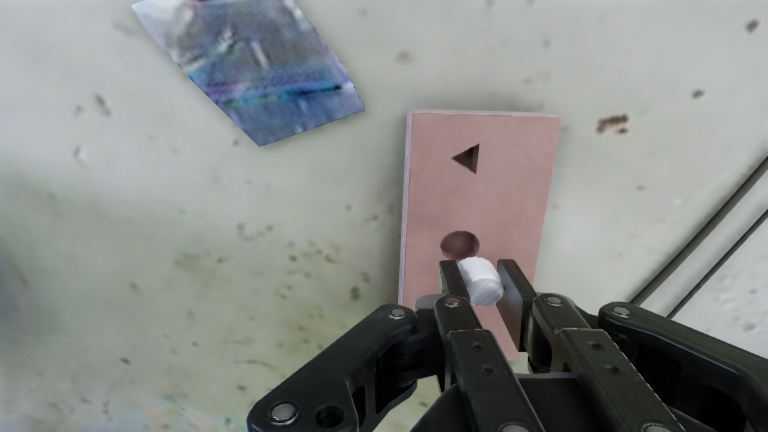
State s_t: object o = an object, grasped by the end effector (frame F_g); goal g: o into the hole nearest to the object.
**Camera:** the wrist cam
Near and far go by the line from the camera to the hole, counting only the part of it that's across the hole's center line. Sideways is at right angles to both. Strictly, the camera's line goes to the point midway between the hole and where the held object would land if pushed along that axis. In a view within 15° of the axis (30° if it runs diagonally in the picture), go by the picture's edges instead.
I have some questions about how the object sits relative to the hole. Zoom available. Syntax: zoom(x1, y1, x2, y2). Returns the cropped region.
zoom(430, 210, 540, 320)
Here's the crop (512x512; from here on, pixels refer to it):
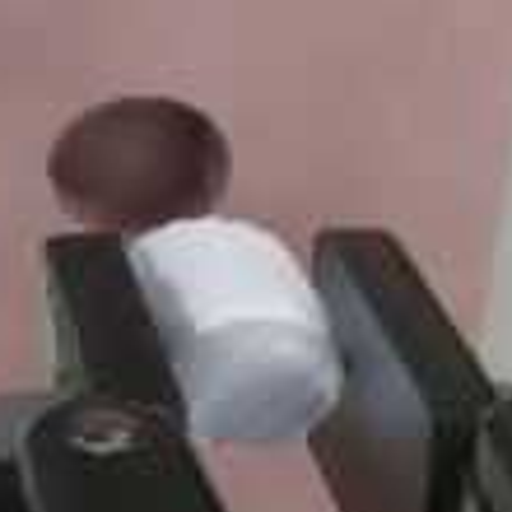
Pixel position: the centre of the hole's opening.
(139, 170)
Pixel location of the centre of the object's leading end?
(201, 295)
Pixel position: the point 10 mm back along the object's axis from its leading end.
(231, 347)
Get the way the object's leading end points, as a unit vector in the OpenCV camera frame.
[-0.05, -0.33, 0.94]
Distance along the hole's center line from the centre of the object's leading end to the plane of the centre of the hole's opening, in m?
0.032 m
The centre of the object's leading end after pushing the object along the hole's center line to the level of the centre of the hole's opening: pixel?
(129, 158)
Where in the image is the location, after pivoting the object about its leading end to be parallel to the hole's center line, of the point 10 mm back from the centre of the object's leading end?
(228, 348)
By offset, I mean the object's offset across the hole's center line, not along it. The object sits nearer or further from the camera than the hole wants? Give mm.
Nearer, 2 mm.
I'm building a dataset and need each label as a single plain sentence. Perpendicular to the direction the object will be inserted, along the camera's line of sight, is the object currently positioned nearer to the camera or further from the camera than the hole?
It is positioned nearer to the camera.
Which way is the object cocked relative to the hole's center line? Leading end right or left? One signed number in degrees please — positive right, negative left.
-1
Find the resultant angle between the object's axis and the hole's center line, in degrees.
1
